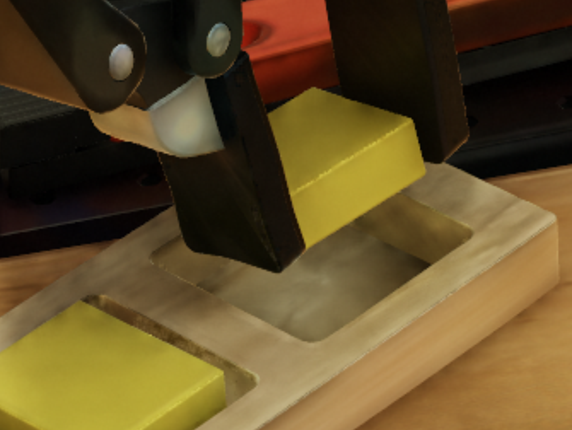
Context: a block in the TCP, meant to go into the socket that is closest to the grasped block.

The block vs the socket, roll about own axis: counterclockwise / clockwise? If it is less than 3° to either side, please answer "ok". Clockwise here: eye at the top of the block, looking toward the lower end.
clockwise

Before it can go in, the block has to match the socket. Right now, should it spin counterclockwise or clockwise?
counterclockwise

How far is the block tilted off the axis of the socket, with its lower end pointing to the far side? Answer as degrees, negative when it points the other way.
-7

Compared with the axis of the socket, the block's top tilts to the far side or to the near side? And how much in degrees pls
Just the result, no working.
far side, 7°

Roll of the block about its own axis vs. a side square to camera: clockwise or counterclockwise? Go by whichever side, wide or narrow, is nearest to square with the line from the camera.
counterclockwise

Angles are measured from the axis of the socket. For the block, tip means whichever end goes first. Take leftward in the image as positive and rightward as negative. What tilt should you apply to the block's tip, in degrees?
9°

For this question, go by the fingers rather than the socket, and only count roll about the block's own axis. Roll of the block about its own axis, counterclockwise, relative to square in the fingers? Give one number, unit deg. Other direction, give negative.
-4
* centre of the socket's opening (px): (311, 246)
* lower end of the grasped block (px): (305, 202)
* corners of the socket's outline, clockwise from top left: (143, 259), (309, 153), (481, 232), (314, 346)
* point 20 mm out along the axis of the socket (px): (302, 143)
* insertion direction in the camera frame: [0.10, 0.80, 0.60]
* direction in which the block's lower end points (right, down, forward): [0.25, 0.84, 0.48]
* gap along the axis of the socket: 8.8 mm
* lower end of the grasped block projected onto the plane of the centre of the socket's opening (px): (309, 246)
